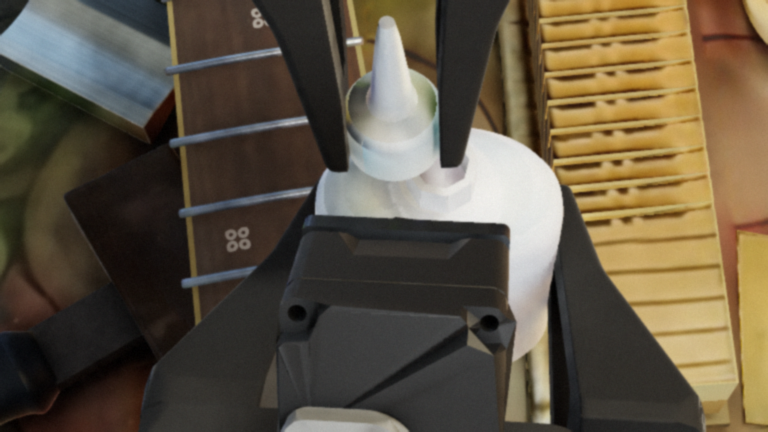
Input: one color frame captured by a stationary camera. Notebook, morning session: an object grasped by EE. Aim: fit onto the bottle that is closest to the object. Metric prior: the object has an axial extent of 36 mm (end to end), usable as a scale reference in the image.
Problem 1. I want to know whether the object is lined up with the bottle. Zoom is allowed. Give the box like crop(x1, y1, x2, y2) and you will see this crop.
crop(290, 0, 530, 240)
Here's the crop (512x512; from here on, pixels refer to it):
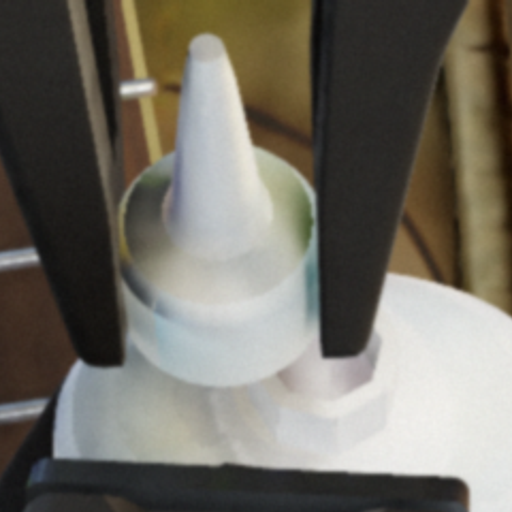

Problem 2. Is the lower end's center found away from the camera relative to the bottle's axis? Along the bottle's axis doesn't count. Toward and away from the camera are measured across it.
yes

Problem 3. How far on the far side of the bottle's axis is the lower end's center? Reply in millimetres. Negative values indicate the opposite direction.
3.3

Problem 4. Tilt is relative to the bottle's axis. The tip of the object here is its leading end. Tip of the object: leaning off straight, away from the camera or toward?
Toward

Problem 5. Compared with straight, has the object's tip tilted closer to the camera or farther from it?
Closer to the camera.
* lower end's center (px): [223, 294]
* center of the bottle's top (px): [323, 348]
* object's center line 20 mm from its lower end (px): [214, 163]
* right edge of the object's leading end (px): [326, 289]
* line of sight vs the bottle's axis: 24 deg
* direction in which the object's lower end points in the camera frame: [0.04, 0.43, 0.90]
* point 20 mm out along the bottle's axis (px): [321, 238]
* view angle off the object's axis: 29 deg
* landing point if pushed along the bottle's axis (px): [224, 315]
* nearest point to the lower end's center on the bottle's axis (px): [322, 327]
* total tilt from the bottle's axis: 4 deg
